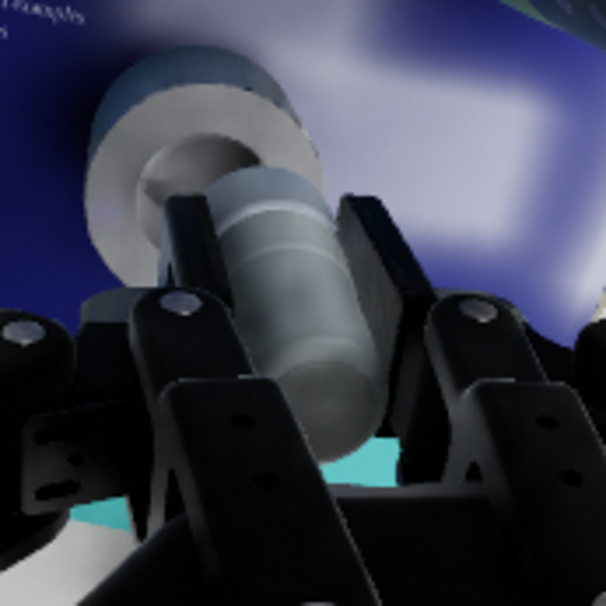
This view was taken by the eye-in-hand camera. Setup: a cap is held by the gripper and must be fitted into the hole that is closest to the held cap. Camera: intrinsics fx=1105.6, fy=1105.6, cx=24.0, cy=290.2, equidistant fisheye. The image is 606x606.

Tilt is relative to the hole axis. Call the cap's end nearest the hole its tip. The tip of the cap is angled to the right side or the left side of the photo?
It is angled to the left side.

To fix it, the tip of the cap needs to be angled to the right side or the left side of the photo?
It needs to be angled to the right side.

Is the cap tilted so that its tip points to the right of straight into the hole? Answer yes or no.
no

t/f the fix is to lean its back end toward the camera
true

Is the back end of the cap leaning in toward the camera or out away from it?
away

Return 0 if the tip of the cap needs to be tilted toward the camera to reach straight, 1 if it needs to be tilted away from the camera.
1

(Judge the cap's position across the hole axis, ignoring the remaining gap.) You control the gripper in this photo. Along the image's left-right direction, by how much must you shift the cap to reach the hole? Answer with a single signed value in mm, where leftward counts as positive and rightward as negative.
+7.6 mm
